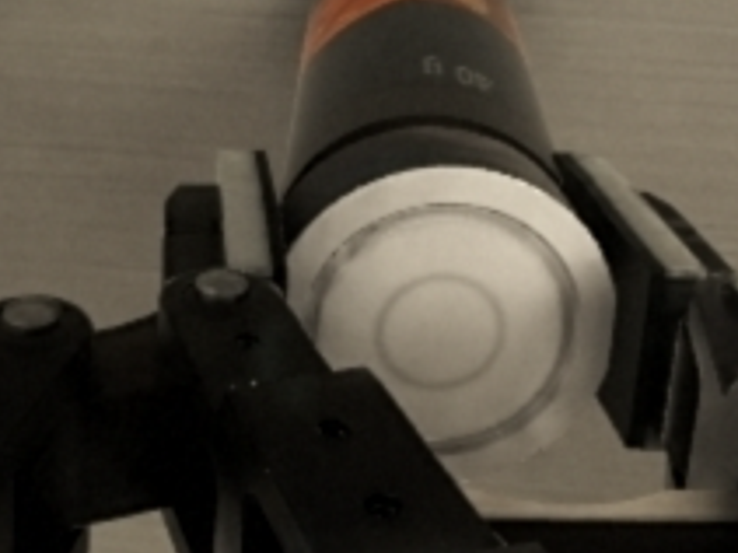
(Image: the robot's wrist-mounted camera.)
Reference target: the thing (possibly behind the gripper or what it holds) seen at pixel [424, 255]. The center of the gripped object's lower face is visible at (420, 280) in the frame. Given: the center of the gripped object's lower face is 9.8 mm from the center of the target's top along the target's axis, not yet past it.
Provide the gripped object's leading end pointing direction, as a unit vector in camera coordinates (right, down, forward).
[-0.01, -0.28, 0.96]

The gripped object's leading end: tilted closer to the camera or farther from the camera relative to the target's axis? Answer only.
Farther

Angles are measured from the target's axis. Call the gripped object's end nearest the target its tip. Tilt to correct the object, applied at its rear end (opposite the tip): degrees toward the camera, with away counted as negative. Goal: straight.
-3°

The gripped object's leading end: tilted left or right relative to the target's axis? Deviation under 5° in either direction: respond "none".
Left

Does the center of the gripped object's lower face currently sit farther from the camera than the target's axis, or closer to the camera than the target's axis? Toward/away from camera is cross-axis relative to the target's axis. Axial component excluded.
Closer

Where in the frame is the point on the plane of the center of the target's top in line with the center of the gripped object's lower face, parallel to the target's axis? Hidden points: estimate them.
(417, 241)

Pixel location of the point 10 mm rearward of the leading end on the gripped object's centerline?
(435, 320)
